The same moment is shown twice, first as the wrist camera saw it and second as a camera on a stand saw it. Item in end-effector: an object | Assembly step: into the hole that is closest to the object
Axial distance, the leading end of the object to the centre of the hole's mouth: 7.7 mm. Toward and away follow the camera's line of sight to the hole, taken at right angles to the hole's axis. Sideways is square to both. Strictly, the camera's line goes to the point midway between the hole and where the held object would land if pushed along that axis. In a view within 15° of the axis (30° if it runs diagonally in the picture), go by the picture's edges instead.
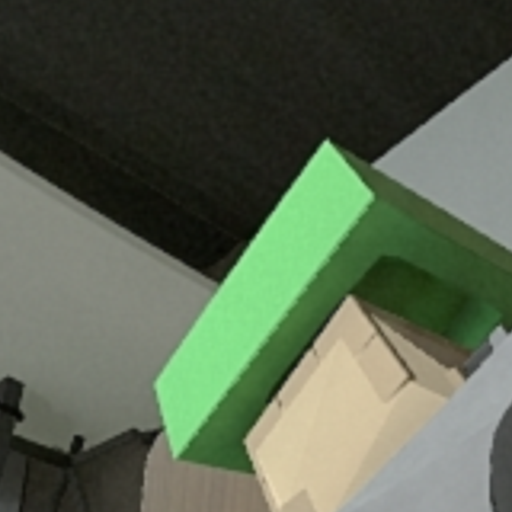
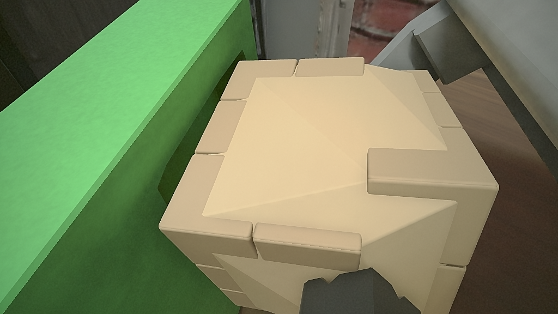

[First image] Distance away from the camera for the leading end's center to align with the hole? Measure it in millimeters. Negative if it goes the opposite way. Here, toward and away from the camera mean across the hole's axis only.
-1
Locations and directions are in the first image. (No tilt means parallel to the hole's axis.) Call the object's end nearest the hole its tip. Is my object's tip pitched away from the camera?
Yes.
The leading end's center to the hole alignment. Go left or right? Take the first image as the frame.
Right
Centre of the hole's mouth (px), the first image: (389, 357)
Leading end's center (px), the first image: (366, 396)
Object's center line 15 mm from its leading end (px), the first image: (386, 429)
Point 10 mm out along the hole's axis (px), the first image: (404, 379)
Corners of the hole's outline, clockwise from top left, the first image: (381, 248), (507, 311), (396, 438), (258, 404)
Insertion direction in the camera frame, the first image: [-0.40, -0.52, 0.75]
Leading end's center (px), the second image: (236, 187)
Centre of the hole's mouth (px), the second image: (229, 166)
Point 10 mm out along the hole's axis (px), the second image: (256, 170)
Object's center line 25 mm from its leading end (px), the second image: (317, 194)
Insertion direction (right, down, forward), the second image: [-0.96, -0.15, 0.22]
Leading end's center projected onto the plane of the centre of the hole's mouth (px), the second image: (213, 183)
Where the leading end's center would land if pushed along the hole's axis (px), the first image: (356, 379)
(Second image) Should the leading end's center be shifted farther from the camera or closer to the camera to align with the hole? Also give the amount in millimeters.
10 mm farther
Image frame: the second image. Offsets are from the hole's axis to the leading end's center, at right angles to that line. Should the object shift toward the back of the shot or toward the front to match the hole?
Toward the back
